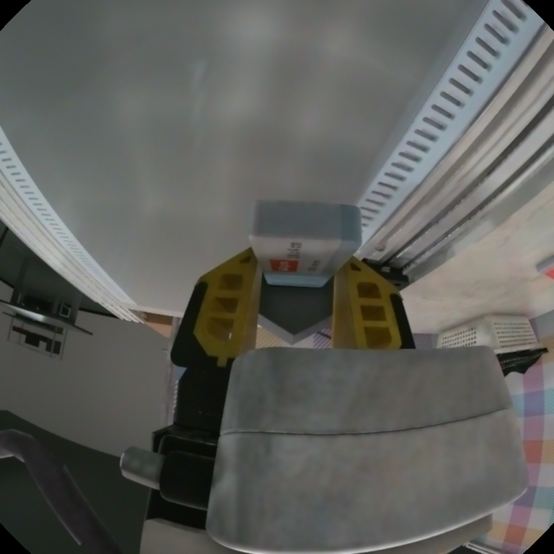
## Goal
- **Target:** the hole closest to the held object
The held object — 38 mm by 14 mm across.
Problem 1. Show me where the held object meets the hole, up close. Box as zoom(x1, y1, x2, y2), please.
zoom(180, 80, 420, 320)
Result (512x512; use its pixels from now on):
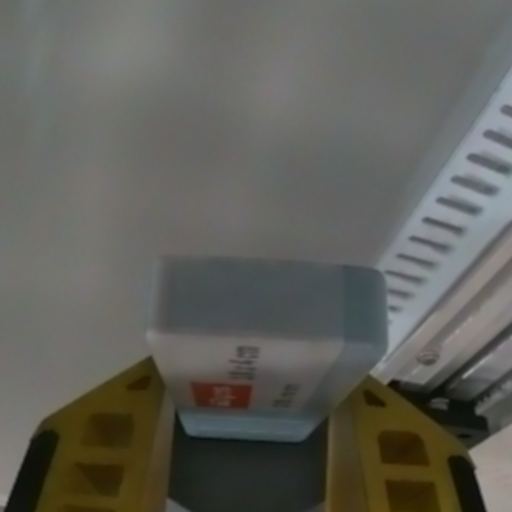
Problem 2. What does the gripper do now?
Tilt the held object's tail end 14° farther from the camera, pivoting on its leading end. Then push it straight in.
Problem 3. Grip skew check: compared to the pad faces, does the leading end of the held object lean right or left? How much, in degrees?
0°
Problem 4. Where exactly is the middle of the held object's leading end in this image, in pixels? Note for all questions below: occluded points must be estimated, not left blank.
(246, 418)
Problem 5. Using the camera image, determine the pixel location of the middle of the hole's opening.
(246, 420)
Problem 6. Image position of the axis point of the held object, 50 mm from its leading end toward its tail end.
(253, 380)
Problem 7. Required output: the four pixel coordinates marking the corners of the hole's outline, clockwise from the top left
(188, 398), (305, 403), (305, 444), (185, 439)
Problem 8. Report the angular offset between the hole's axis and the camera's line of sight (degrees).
24°
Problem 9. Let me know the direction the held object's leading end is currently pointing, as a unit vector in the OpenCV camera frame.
[0.03, 0.18, 0.98]
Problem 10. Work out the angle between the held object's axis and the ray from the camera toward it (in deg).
11°
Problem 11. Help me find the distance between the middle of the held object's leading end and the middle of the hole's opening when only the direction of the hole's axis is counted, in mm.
1 mm
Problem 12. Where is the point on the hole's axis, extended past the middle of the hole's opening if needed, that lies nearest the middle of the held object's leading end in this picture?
(246, 419)
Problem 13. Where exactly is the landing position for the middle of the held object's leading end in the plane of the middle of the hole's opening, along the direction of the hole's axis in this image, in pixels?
(245, 420)
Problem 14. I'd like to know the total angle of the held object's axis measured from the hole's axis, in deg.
14°
